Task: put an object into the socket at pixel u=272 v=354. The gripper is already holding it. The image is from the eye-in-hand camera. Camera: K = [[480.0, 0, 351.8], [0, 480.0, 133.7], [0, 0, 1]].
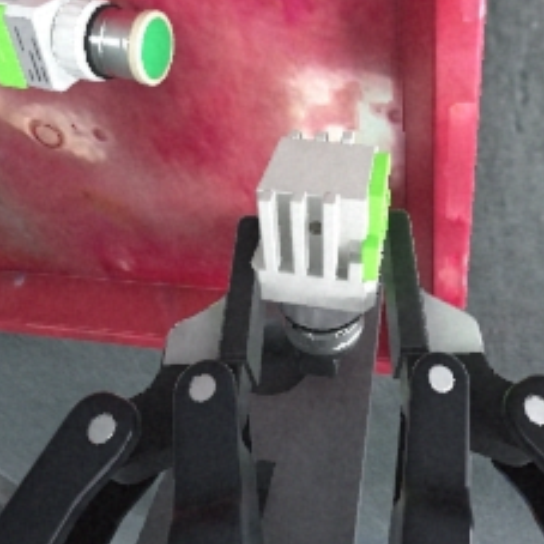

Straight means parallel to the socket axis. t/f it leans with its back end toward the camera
false
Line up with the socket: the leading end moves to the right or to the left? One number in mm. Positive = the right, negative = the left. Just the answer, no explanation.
-17
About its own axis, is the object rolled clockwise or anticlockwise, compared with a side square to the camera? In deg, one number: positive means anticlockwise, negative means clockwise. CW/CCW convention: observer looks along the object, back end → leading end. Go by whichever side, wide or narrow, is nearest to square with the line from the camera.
-11
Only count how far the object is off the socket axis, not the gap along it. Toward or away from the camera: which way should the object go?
Away from the camera
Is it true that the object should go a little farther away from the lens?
Yes
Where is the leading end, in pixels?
(324, 346)
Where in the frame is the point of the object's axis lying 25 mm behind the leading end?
(323, 294)
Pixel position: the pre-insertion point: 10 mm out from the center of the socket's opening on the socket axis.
(270, 337)
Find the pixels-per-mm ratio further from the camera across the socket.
2.7
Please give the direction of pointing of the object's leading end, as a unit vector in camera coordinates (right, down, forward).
[-0.03, 0.84, 0.54]
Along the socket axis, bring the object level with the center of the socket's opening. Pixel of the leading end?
(324, 373)
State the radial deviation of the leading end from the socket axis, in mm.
19
